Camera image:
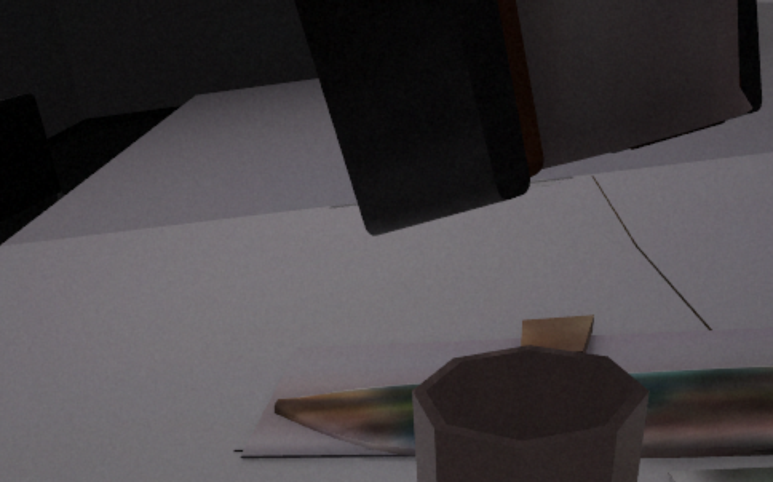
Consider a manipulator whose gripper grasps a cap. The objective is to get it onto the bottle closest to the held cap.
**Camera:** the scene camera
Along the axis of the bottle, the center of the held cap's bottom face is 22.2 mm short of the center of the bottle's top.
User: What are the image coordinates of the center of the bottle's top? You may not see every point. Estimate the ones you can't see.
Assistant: (526, 390)

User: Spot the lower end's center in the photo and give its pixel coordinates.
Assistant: (566, 152)

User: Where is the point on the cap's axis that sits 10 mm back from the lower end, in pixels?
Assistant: (553, 36)

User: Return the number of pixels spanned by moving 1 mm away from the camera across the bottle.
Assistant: 4.2

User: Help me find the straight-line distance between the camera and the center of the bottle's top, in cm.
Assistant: 8.7 cm

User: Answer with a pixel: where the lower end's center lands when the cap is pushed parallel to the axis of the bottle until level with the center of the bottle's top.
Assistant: (554, 364)

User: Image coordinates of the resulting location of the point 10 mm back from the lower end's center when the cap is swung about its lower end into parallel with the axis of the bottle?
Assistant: (572, 32)

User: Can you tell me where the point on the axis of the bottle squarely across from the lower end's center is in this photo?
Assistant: (534, 170)

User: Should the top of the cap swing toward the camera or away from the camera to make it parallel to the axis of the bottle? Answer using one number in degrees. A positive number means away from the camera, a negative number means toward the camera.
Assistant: -8

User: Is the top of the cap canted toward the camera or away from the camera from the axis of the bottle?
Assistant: Away

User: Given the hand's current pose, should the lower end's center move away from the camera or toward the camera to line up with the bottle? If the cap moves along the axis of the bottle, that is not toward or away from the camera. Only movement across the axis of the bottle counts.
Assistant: Toward

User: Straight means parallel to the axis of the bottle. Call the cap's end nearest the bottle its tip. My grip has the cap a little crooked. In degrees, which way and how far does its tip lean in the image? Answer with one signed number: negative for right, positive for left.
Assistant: -9°

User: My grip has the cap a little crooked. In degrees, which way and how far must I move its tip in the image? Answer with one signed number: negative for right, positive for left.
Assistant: 9°
